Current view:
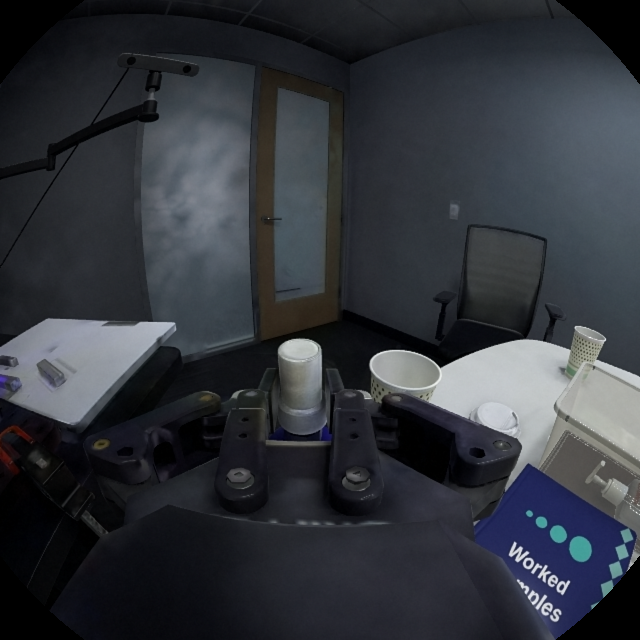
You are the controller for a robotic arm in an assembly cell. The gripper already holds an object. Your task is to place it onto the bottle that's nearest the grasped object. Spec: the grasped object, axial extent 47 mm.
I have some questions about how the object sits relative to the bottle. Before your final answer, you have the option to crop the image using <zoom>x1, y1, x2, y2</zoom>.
<zoom>240, 340, 410, 510</zoom>
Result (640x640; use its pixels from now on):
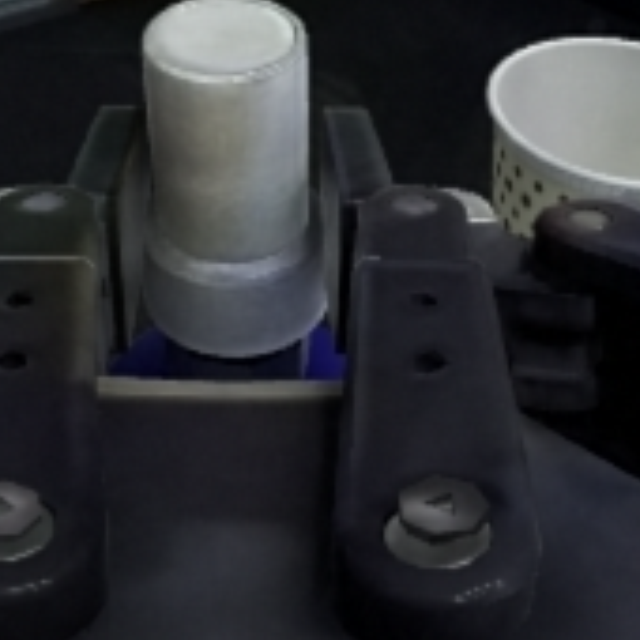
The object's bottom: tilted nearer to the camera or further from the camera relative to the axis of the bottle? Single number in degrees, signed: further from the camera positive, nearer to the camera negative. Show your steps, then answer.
If it were straight, the object would be seen about 49° from end-on
It's seen about 44° from end-on
Its upper end leans 49 - 44 = 5° nearer to the camera, so its bottom points further from the camera
So: 5
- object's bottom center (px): [237, 289]
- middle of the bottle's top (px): [237, 316]
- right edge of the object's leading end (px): [330, 285]
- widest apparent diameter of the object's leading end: 186 px
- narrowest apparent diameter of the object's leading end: 129 px
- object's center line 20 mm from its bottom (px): [232, 192]
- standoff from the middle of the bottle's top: 5.6 mm
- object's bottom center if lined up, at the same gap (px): [237, 290]
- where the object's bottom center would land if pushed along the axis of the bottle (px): [237, 315]
